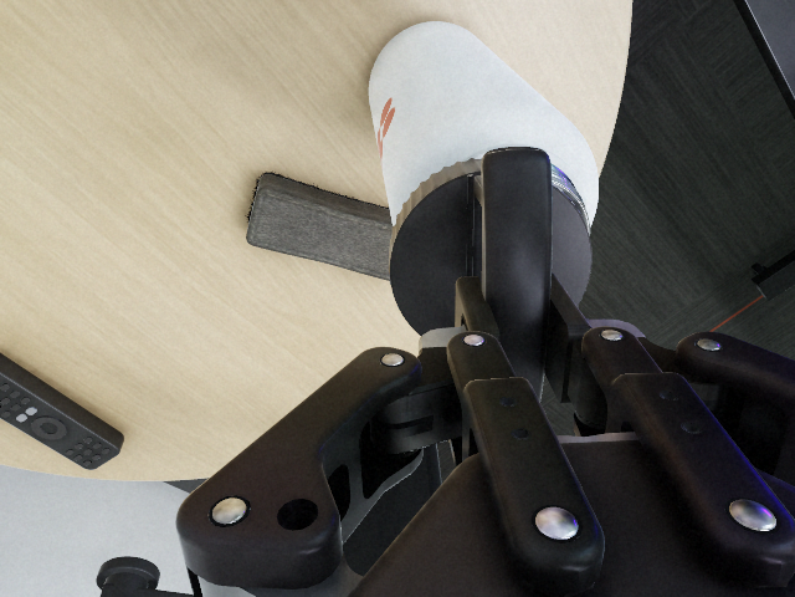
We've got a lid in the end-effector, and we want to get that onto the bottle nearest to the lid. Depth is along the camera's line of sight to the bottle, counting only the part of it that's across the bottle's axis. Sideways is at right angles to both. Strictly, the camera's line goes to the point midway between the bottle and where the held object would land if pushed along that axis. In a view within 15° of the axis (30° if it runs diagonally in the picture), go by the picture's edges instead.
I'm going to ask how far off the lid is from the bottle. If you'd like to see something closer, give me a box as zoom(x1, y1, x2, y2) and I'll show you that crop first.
zoom(230, 70, 670, 510)
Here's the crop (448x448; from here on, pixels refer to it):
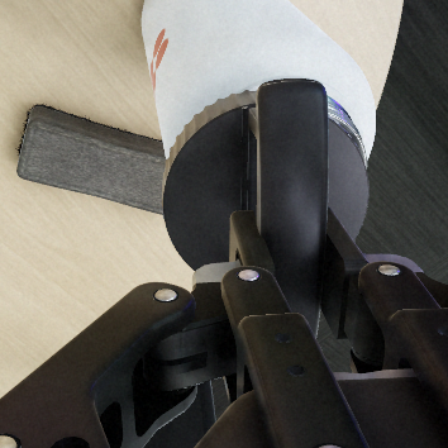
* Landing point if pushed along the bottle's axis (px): [252, 174]
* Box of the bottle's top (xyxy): [217, 109, 368, 242]
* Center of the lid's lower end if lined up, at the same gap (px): [298, 189]
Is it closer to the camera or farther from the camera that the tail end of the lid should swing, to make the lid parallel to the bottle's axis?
Farther
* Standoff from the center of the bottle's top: 0.0068 m
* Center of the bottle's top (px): [293, 180]
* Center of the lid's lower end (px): [256, 183]
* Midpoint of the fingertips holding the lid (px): [278, 239]
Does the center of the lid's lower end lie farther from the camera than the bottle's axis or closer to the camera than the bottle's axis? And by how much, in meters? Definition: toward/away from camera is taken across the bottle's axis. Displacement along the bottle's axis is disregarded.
Closer, 0.0105 m
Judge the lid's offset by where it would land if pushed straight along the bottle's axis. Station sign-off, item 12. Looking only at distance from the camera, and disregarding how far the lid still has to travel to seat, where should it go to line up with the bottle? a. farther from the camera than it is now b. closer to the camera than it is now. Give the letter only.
a
